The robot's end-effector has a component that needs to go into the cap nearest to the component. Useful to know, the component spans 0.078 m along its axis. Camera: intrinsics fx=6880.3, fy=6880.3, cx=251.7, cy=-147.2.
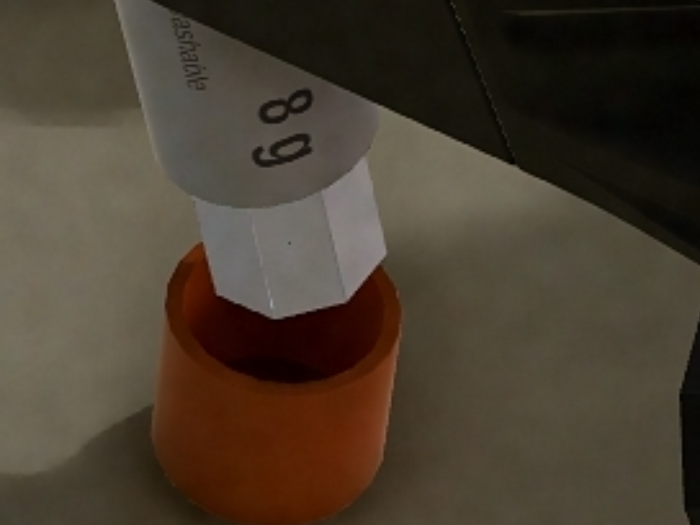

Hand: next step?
Tilt the component's top 14° right and 2° away from the camera, pivoting on its leading end. Shift the component 1.5 mm toward the camera. Then push it straight in.
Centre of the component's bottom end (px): [295, 247]
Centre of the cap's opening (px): [283, 307]
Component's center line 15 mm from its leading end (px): [268, 134]
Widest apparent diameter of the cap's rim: 204 px
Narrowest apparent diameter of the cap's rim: 150 px
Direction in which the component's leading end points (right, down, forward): [0.16, 0.70, 0.69]
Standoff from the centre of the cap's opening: 6.4 mm
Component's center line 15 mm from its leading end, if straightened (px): [310, 132]
